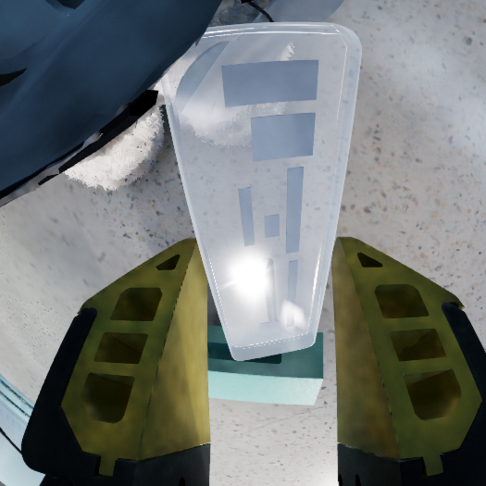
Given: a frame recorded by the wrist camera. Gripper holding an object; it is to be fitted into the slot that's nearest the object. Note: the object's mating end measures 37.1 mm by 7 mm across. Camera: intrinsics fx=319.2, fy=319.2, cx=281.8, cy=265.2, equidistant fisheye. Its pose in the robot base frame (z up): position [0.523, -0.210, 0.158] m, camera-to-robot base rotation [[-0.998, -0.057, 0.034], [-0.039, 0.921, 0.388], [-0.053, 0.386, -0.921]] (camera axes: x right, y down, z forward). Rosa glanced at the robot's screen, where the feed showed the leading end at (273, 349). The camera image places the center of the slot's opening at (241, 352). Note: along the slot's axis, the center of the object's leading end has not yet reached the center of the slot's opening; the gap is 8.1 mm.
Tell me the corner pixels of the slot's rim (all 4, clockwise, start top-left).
(203, 341), (282, 347), (281, 364), (200, 357)
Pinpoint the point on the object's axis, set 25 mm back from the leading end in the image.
(271, 321)
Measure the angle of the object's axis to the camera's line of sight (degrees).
25
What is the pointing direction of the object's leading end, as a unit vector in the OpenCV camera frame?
[0.00, 0.64, 0.77]
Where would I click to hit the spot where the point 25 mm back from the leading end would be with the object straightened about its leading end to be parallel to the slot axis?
(272, 321)
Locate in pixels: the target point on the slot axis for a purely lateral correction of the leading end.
(239, 345)
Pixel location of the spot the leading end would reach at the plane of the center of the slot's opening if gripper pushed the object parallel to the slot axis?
(273, 356)
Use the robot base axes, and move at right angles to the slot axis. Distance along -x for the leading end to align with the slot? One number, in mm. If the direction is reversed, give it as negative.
-15
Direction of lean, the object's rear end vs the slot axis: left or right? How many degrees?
1° left
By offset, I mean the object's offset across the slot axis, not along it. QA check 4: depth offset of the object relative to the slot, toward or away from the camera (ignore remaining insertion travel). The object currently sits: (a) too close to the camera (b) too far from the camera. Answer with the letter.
a
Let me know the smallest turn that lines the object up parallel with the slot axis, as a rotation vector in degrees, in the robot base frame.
[1, 0, 0]
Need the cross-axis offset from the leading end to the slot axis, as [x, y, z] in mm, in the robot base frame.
[15.3, -0.2, -0.4]
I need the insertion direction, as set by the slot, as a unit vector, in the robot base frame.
[0.00, 0.89, -0.45]
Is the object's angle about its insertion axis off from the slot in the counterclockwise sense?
Yes.
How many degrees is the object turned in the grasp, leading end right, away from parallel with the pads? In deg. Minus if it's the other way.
0
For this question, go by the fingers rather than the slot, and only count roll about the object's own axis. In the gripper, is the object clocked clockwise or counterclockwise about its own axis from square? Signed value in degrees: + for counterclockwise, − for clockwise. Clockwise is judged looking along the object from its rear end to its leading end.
11
